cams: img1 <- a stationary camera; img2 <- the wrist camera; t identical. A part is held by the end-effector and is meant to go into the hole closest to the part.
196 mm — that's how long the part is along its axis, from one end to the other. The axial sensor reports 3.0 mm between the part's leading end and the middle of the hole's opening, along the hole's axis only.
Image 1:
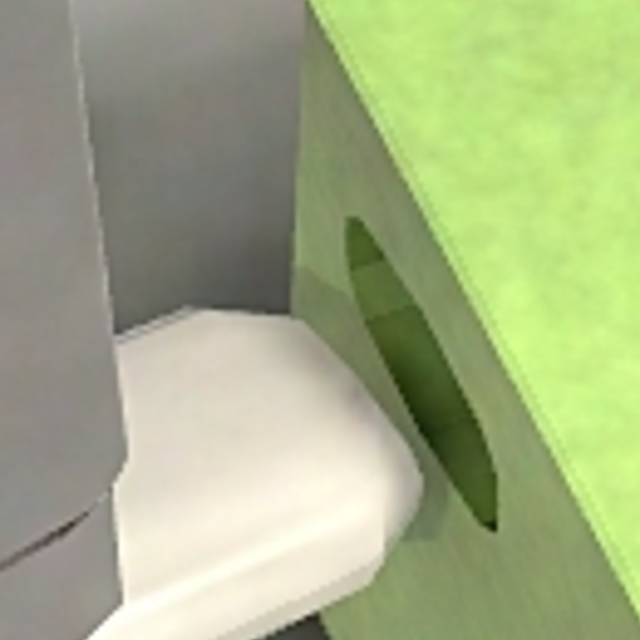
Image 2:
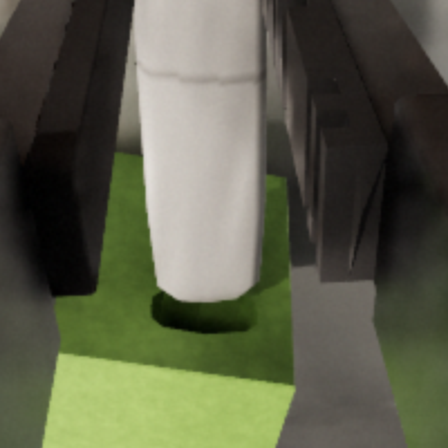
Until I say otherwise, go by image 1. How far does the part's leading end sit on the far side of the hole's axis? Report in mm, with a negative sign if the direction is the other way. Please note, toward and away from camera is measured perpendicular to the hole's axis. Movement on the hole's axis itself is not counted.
+1.8
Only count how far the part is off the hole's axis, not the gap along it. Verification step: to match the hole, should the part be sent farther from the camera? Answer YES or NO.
NO
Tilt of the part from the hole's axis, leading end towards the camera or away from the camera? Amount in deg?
9° away
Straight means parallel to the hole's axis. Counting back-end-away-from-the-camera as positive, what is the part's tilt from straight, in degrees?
-9 degrees
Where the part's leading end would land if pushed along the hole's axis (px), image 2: (206, 302)
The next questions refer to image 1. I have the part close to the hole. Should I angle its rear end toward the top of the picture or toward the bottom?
Top
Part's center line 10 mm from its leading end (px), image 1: (215, 471)
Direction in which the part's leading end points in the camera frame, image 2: [0.00, 0.78, 0.63]
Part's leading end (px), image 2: (208, 292)
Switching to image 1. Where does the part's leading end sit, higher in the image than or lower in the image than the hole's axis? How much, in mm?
0.8 mm lower
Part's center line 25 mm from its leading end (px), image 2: (207, 207)
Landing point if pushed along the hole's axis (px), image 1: (417, 388)
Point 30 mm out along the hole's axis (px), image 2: (227, 197)
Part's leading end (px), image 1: (368, 405)
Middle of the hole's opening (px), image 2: (204, 310)
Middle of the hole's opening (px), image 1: (420, 372)
